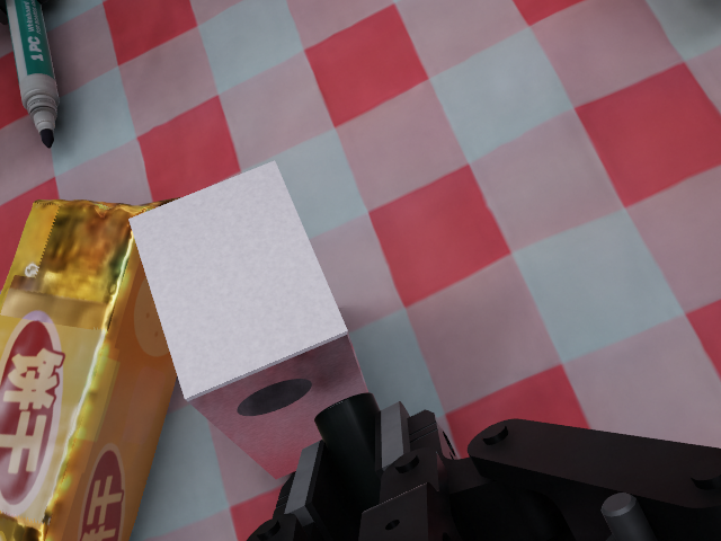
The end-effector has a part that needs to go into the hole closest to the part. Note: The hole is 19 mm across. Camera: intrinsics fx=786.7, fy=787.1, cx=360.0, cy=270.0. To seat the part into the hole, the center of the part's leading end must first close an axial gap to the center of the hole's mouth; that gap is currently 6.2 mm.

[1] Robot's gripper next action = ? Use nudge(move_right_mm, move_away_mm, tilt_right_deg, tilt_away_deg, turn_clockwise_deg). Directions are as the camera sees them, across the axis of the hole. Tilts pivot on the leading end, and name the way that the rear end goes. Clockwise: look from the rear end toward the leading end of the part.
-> nudge(-14.9, -7.6, -1, -4, 0)
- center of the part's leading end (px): (343, 406)
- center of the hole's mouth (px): (274, 397)
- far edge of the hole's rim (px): (280, 408)
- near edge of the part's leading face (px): (342, 399)
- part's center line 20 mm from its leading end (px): (376, 481)
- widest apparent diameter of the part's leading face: 65 px
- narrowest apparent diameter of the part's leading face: 14 px
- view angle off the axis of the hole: 71°
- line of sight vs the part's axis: 78°
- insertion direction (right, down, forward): [-0.37, -0.82, 0.42]
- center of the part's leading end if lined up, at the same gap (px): (283, 421)
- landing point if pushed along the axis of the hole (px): (334, 384)
